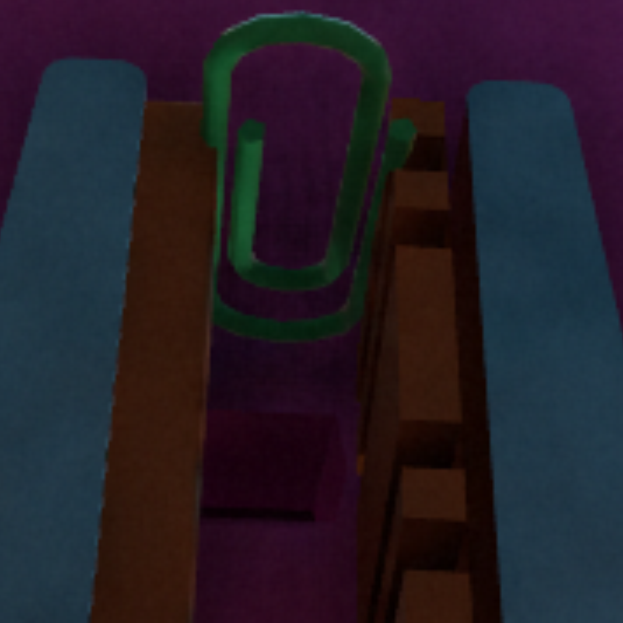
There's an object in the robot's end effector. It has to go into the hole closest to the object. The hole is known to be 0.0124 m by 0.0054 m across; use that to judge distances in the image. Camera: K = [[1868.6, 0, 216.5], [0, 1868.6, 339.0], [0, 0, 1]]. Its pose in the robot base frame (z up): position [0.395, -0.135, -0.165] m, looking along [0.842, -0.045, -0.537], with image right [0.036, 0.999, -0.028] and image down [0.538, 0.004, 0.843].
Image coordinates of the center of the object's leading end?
(276, 334)
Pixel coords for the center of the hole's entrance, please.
(218, 463)
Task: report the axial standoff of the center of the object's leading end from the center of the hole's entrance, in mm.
1.4 mm
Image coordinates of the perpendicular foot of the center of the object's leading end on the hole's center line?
(219, 455)
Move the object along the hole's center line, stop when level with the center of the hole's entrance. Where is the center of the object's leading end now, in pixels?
(275, 344)
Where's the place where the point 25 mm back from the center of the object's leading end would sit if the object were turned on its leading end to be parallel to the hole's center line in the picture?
(308, 90)
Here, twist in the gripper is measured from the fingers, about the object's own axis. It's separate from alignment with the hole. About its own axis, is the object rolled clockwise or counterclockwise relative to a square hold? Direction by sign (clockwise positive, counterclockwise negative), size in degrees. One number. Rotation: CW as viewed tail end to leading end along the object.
1
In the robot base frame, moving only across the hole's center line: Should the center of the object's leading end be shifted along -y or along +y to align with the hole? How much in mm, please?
-y, 2.7 mm
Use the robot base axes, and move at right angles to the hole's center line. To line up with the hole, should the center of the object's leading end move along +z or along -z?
+z
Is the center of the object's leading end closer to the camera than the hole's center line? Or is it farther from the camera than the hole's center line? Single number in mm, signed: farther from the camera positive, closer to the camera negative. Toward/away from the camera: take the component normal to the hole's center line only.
6.3
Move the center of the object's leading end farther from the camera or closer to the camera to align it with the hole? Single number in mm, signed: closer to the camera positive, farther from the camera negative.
6.3
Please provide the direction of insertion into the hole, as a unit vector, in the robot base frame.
[0.98, -0.06, -0.21]
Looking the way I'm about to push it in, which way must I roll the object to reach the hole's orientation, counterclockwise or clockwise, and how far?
Counterclockwise, 2°.
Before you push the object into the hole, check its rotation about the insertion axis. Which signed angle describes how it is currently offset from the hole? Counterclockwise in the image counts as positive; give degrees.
-2°
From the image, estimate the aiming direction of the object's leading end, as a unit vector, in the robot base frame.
[0.98, -0.07, -0.20]
